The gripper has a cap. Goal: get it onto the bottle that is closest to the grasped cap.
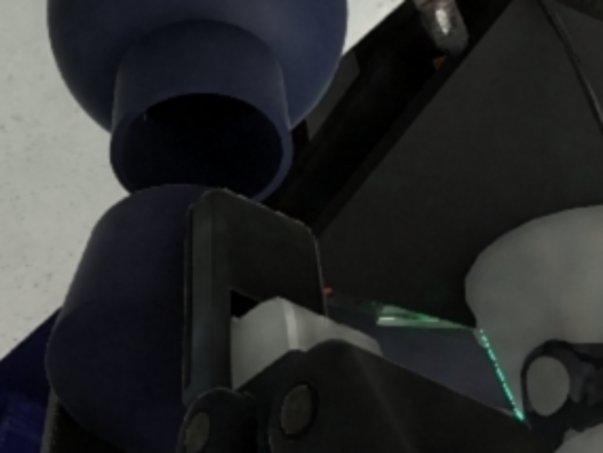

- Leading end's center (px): [197, 270]

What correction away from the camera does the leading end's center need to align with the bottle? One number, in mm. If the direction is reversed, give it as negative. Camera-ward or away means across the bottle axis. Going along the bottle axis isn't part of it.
-10.4
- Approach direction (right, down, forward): [-0.02, -0.66, 0.75]
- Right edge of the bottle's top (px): [293, 154]
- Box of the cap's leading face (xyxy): [88, 181, 310, 346]
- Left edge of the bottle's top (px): [108, 158]

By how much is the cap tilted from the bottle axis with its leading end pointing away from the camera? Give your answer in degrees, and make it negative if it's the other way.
7.2

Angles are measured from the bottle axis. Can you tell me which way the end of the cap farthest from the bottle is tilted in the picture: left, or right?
Left
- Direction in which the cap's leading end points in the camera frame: [0.15, -0.56, 0.82]
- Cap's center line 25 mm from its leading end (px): [173, 377]
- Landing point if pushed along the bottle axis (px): [196, 192]
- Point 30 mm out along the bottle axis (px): [204, 277]
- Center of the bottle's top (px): [201, 156]
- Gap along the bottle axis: 20.2 mm
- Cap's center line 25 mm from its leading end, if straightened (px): [200, 390]
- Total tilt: 12.3°
